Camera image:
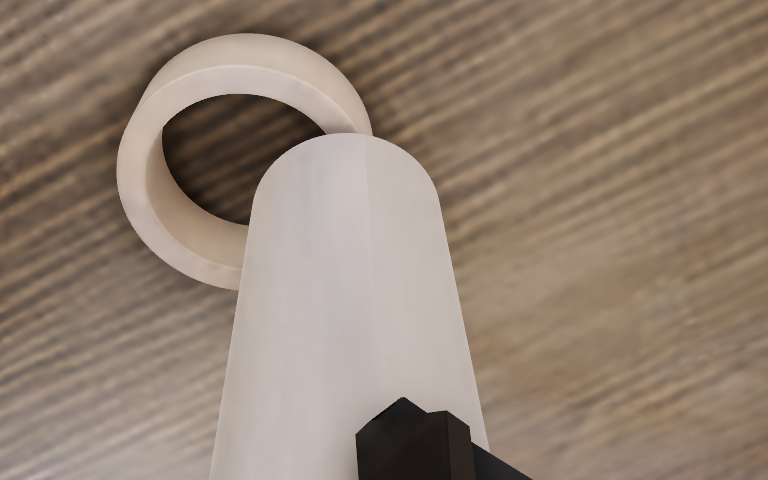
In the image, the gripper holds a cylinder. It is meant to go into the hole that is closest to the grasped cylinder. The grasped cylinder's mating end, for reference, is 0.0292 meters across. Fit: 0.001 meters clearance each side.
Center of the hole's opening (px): (245, 188)
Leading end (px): (346, 218)
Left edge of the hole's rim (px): (143, 174)
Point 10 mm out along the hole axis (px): (238, 220)
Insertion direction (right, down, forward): [-0.02, -0.53, 0.85]
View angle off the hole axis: 29.3 degrees
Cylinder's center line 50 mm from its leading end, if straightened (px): (339, 449)
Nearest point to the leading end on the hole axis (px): (242, 204)
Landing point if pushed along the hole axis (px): (347, 201)
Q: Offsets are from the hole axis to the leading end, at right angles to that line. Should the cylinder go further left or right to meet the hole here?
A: left
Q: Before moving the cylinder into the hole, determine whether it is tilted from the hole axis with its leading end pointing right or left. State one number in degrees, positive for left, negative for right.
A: 1.3
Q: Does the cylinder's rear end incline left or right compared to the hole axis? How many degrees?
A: Right, 1.3 degrees
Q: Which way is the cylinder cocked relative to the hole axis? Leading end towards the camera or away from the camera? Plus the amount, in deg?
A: Away, 0.9 degrees
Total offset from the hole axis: 16.2 mm
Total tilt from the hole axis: 1.5 degrees
